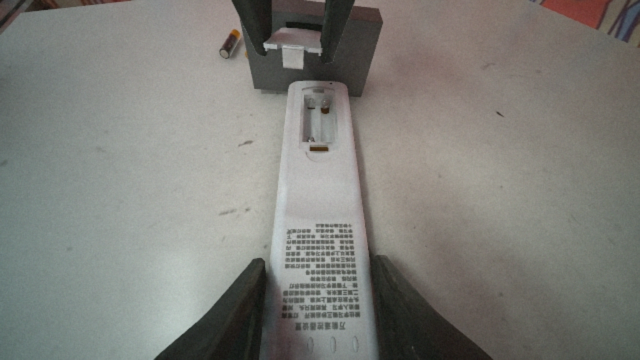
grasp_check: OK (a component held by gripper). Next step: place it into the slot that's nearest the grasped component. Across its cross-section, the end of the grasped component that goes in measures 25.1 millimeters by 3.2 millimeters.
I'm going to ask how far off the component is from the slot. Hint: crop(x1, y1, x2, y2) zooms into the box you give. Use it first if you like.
crop(250, 0, 410, 160)
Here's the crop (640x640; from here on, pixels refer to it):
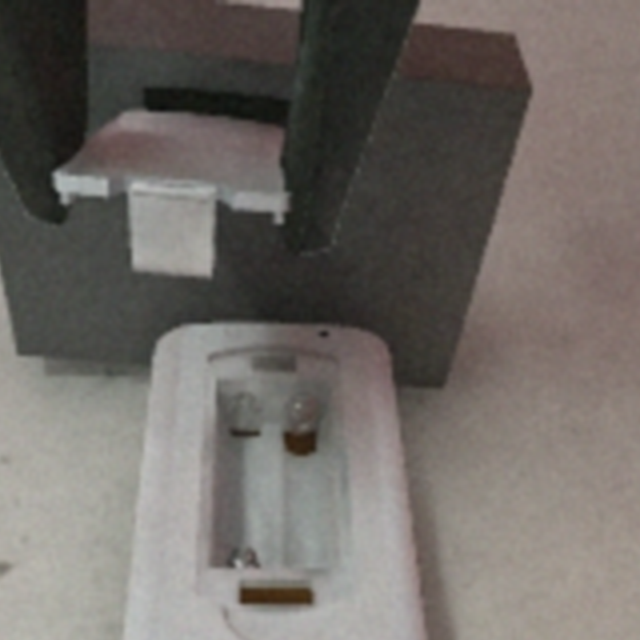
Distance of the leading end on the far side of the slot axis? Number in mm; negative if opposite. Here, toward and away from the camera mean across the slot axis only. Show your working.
Leading end at (205, 124), slot at (225, 112)
Gap along the axis ≈ 8.7 mm
Pushed straight in, it lands at (208, 100)
Its miss has a component of 8.0 px to the near side
Scale that way ≈ 6.8 px/mm
Offset = 8.0 / 6.8 = 1.2 mm
=> -1.2
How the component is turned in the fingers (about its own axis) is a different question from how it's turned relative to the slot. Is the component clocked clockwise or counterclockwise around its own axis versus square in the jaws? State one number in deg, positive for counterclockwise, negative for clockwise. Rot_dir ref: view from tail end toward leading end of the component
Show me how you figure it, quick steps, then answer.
Across its leading end, its midline runs from (148, 118) to (261, 130)
Square in the fingers, that would run from (148, 117) to (261, 131)
So it's rolled about 1° counterclockwise
=> 1
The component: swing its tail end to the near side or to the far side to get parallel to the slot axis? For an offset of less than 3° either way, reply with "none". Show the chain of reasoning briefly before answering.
Leading end at (205, 124)
50 mm back along its center line: (180, 179)
If it were straight, that would be at (183, 303)
The difference has a component of 112.1 px to the near side
At about 8.12 px/mm, that's 112.1 / 8.12 = 13.8 mm
Its tail end leans asin(13.8 / 50) = 16° that way, so its leading end points to the far side
=> Far side
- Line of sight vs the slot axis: 22°
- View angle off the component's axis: 7°
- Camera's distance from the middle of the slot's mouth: 17.3 cm
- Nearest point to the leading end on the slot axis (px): (222, 136)
